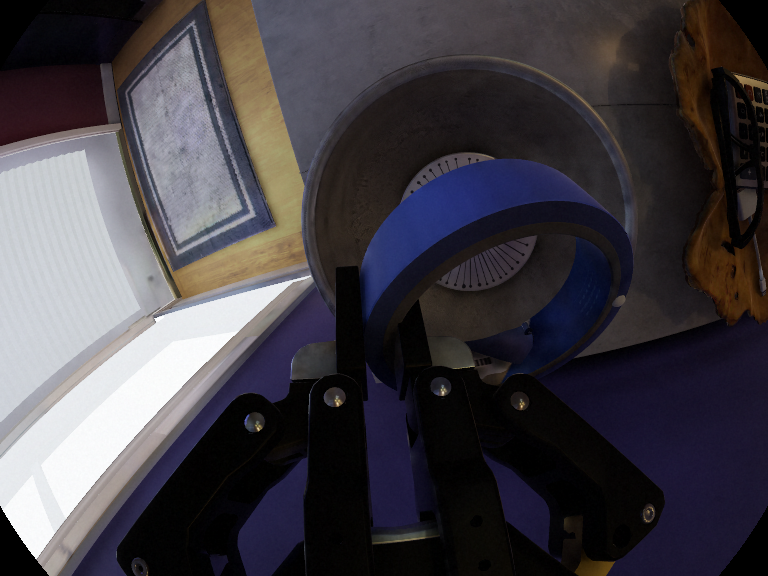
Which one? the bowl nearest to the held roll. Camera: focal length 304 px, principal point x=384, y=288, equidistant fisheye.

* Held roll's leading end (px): x=488, y=281
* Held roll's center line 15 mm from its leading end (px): x=502, y=311
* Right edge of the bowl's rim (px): x=631, y=208
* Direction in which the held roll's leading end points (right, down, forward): [-0.09, -0.70, 0.71]
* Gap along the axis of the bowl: 52 mm
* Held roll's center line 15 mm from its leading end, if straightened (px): x=492, y=300
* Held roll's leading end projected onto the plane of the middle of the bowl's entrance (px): x=478, y=241
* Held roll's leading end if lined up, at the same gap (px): x=483, y=282
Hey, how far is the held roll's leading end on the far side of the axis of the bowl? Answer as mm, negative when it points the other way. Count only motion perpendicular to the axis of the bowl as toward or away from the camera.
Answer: 0
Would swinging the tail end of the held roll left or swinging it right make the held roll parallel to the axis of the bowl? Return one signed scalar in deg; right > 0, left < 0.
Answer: -10
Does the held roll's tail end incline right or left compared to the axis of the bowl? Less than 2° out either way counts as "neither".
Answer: Right
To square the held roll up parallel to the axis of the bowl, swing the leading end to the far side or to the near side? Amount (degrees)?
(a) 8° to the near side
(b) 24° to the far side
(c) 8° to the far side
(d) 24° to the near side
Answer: b
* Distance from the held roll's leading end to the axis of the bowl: 2 mm
